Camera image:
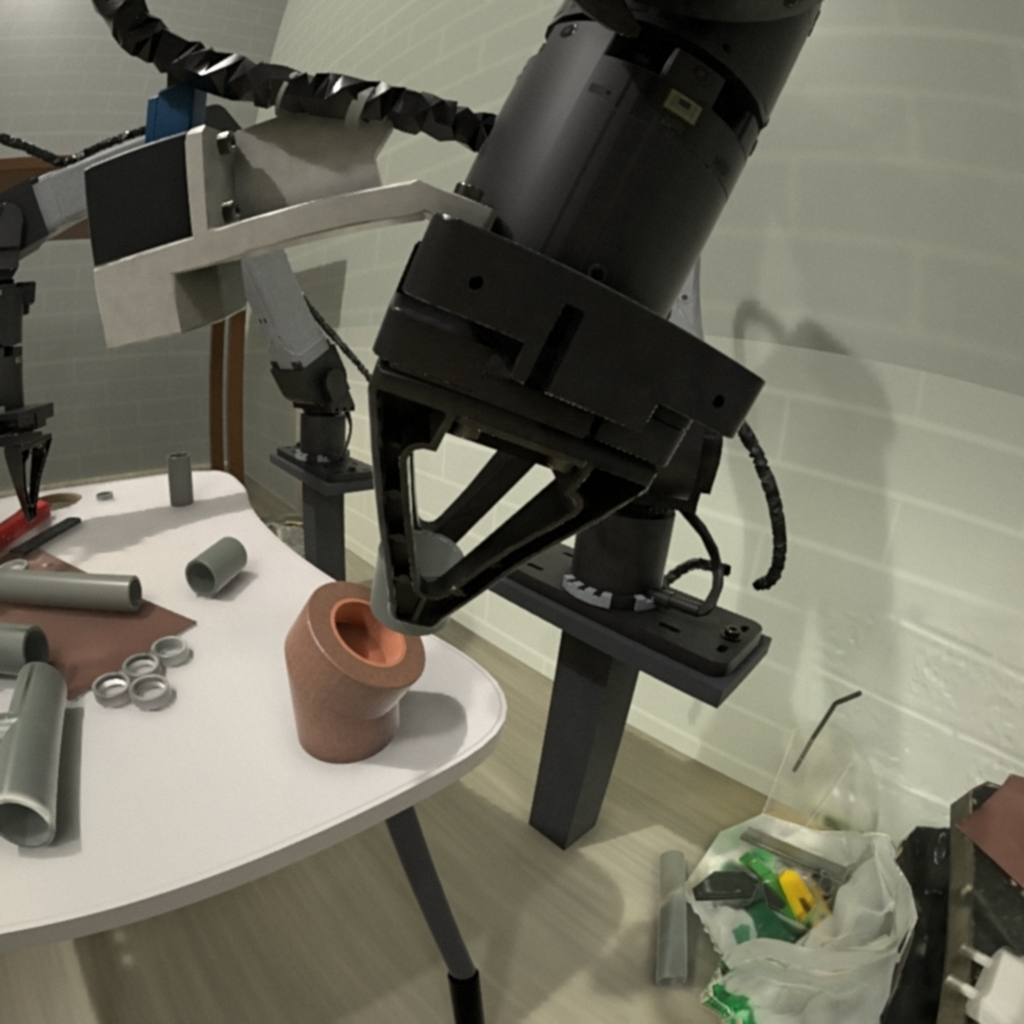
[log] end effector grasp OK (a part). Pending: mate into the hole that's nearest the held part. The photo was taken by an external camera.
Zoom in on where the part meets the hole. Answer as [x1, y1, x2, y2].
[230, 510, 520, 800]
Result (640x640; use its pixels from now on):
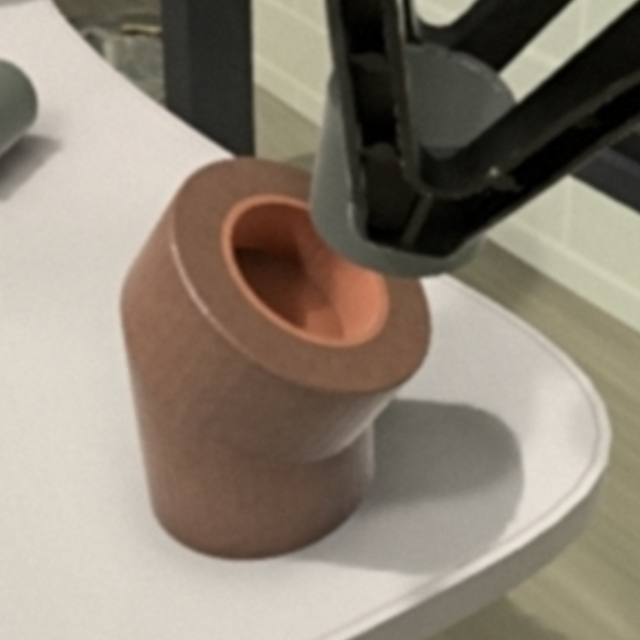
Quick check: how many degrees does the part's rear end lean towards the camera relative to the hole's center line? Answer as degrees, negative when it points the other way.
10
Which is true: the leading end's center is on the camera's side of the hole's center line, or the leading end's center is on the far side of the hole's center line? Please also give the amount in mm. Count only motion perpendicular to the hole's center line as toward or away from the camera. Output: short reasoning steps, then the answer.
Leading end at [398, 216], hole at [307, 267]
Gap along the axis ≈ 32.3 mm
Pushed straight in, it lands at [294, 343]
Its miss has a component of 67.0 px towards the camera
Scale that way ≈ 3.87 px/mm
Offset = 67.0 / 3.87 = 17.3 mm
Answer: camera's side, 17.3 mm
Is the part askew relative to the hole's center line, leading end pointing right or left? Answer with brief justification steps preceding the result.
Leading end at [398, 216]
20 mm back along its center line: [422, 105]
If it were straight, that would be at [475, 121]
The difference has a component of 51.8 px left
At about 7.43 px/mm, that's 51.8 / 7.43 = 7.0 mm
Its rear end leans asin(7.0 / 20) = 20° that way, so its leading end points right
Answer: right
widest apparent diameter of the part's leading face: 180 px
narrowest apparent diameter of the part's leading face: 118 px
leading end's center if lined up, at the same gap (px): [405, 142]
